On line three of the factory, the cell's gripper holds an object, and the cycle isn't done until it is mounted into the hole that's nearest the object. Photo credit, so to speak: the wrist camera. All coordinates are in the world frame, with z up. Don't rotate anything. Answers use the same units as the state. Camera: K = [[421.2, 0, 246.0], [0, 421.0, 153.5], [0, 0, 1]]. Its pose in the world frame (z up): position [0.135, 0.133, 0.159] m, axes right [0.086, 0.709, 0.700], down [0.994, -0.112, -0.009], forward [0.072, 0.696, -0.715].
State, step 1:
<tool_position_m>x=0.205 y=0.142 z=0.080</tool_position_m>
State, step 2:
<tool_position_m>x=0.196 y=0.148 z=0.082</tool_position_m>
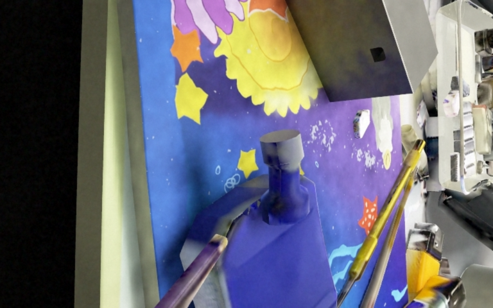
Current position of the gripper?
x=0.196 y=0.148 z=0.082
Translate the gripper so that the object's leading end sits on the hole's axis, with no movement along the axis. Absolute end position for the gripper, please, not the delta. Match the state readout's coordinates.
x=0.196 y=0.148 z=0.088
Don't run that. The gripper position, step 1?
x=0.205 y=0.142 z=0.080
